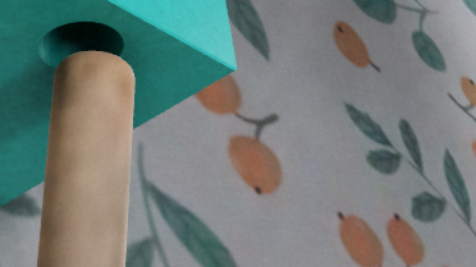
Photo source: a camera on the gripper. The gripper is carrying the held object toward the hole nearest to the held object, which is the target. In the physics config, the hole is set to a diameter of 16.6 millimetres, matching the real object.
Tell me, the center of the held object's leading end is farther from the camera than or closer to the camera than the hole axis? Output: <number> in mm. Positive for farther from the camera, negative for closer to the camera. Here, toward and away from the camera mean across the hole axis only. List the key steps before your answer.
Leading end at x=95, y=59, hole at x=81, y=47
Gap along the axis ≈ 1.3 mm
Pushed straight in, it lands at x=95, y=54
Its miss has a component of 7.4 px farther from the camera
Scale that way ≈ 3.0 px/mm
Offset = 7.4 / 3.0 = 2.5 mm
=> 2.5
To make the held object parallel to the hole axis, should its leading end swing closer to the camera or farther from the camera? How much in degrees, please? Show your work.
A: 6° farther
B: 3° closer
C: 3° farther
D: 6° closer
If it were straight, the held object would be seen about 55° from end-on
It's seen about 61° from end-on
Its rear end leans 61 - 55 = 6° farther from the camera, so its leading end points closer to the camera
=> A
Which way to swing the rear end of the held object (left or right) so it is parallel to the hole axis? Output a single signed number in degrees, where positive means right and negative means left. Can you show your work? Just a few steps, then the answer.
Leading end at x=95, y=59
30 mm back along its center line: x=85, y=202
If it were straight, that would be at x=107, y=195
The difference has a component of 22.7 px left
At about 5.49 px/mm, that's 22.7 / 5.49 = 4.1 mm
Its rear end leans asin(4.1 / 30) = 8° that way, so its leading end points right
=> 8
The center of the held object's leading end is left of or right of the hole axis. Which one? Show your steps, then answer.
Leading end at x=95, y=59, hole at x=81, y=47
Gap along the axis ≈ 1.3 mm
Pushed straight in, it lands at x=95, y=54
Its miss has a component of 13.6 px right
Scale that way ≈ 5.13 px/mm
Offset = 13.6 / 5.13 = 2.7 mm
=> Right
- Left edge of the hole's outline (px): x=38, y=51
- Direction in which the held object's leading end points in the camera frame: [0.07, -0.92, 0.38]
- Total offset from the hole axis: 3.6 mm
